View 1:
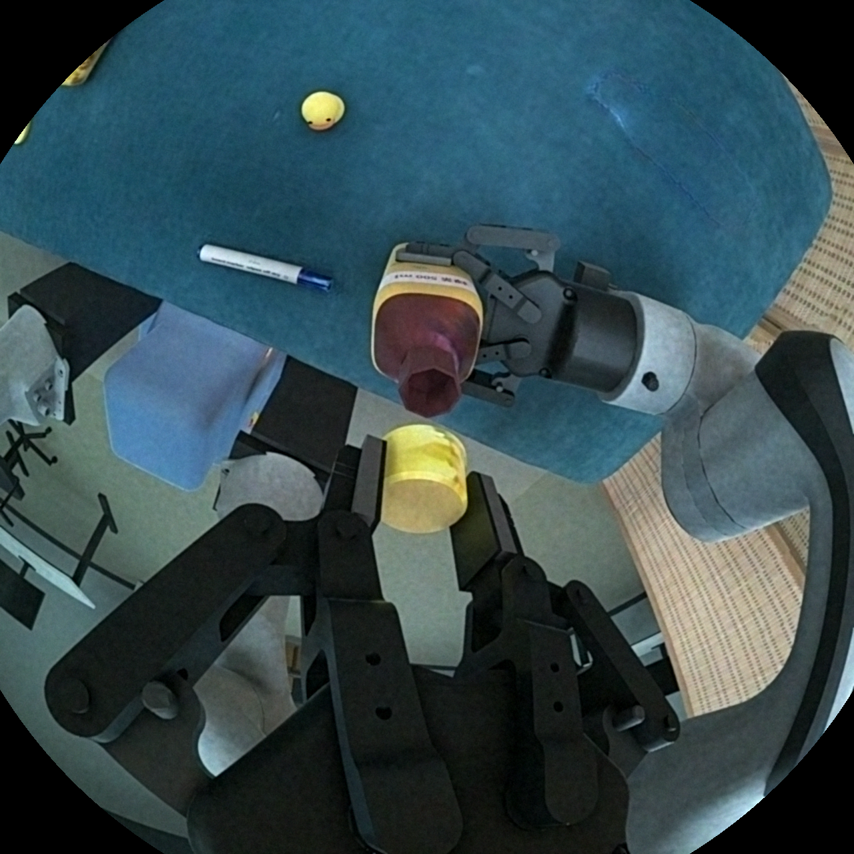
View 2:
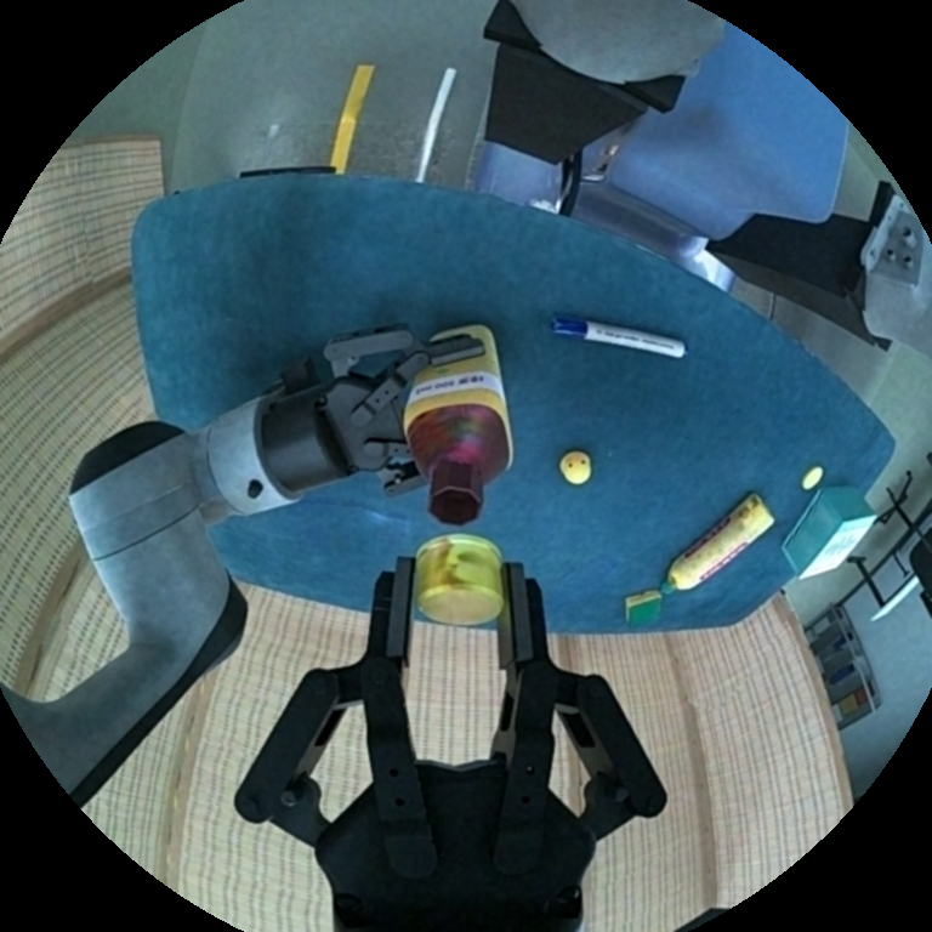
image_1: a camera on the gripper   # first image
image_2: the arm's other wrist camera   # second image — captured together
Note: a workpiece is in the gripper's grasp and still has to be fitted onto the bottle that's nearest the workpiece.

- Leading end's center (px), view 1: (420, 459)
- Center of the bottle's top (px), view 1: (430, 393)
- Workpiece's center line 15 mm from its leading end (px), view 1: (419, 490)
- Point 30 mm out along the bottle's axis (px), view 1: (433, 440)
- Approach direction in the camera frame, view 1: [-0.03, -0.64, 0.77]
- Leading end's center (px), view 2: (458, 558)
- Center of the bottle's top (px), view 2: (454, 507)
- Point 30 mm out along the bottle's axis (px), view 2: (451, 558)
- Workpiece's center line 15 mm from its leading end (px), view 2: (459, 591)
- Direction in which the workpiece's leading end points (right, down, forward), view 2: [-0.02, -0.64, 0.76]
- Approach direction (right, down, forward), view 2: [0.02, -0.62, 0.78]
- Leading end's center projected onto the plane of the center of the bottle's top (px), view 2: (461, 498)
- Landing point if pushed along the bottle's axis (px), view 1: (419, 402)

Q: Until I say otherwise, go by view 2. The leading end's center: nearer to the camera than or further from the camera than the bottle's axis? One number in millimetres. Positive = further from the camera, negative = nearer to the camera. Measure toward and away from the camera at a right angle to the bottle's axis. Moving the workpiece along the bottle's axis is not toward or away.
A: -6.4

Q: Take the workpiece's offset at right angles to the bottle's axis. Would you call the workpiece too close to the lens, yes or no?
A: Yes

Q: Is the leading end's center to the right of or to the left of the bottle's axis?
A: Right

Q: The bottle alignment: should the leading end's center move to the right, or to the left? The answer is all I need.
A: Left
